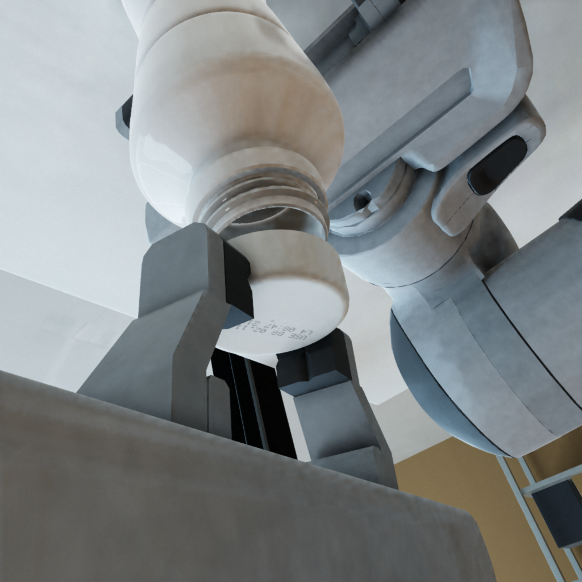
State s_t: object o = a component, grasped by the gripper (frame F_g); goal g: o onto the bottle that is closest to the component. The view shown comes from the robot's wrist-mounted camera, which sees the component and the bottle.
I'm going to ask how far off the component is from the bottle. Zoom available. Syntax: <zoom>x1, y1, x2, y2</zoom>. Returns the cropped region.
<zoom>170, 120, 450, 400</zoom>
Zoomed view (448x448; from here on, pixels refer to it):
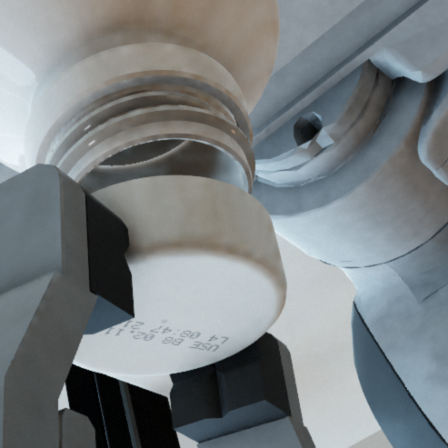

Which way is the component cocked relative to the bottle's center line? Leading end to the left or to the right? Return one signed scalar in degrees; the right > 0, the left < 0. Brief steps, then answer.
Leading end at (155, 252)
10 mm back along its center line: (163, 305)
If it were straight, that would be at (168, 302)
The difference has a component of 5.4 px to the left
At about 6.52 px/mm, that's 5.4 / 6.52 = 0.8 mm
Its rear end leans asin(0.8 / 10) = 5° that way, so its leading end points to the right
Answer: 5

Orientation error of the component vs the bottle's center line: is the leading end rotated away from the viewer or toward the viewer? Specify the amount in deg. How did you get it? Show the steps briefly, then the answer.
If it were straight, the component would be seen about 52° from end-on
It's seen about 55° from end-on
Its rear end leans 55 - 52 = 3° away from the viewer, so its leading end points toward the viewer
Answer: 3° toward

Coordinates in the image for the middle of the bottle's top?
(158, 208)

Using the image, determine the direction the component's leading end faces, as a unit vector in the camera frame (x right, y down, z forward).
[-0.16, -0.82, 0.55]

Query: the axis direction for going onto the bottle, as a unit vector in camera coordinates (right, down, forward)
[-0.24, -0.78, 0.59]

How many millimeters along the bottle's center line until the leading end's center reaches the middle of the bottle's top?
8.8 mm

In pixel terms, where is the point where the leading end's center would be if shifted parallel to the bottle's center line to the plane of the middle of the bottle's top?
(144, 212)
